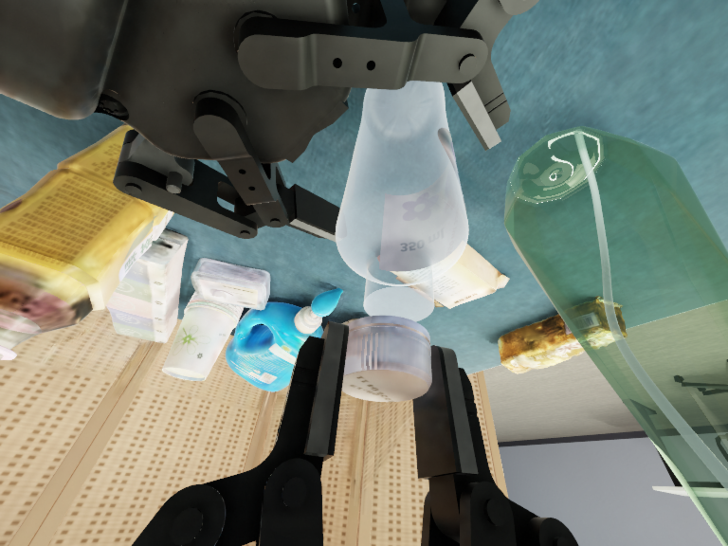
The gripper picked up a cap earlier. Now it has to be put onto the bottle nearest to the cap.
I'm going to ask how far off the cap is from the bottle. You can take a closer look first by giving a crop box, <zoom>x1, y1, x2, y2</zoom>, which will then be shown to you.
<zoom>310, 240, 460, 390</zoom>
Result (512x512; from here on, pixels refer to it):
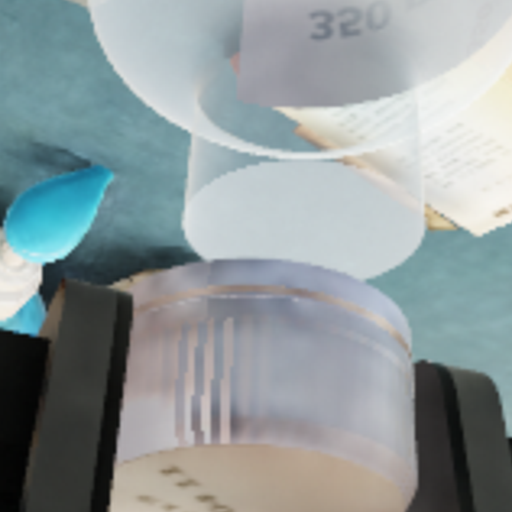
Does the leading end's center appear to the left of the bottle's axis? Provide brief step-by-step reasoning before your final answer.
Leading end at (254, 340), bottle at (302, 229)
Gap along the axis ≈ 8.0 mm
Pushed straight on, it lands at (255, 275)
Its miss has a component of 45.9 px left
Scale that way ≈ 9.23 px/mm
Offset = 45.9 / 9.23 = 5.0 mm
Answer: Yes
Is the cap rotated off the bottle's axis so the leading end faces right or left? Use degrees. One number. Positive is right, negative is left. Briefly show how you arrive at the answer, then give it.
Leading end at (254, 340)
10 mm back along its center line: (253, 430)
If it were straight, that would be at (251, 432)
The difference has a component of 2.0 px right
At about 9.92 px/mm, that's 2.0 / 9.92 = 0.2 mm
Its tail end leans asin(0.2 / 10) = 1° that way, so its leading end points left
Answer: -1
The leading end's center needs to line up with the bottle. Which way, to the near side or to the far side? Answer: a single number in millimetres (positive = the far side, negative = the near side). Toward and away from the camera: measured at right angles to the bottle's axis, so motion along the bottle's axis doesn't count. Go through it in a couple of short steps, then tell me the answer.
Leading end at (254, 340), bottle at (302, 229)
Gap along the axis ≈ 8.0 mm
Pushed straight on, it lands at (255, 275)
Its miss has a component of 46.3 px to the far side
Scale that way ≈ 4.69 px/mm
Offset = 46.3 / 4.69 = 9.9 mm
Answer: -9.9
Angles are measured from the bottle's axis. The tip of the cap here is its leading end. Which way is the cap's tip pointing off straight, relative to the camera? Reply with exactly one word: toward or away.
away
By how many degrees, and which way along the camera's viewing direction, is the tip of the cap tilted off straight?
3° away from the camera
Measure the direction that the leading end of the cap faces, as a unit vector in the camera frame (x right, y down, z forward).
[0.06, -0.75, 0.66]
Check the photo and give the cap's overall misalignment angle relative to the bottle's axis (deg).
3 degrees
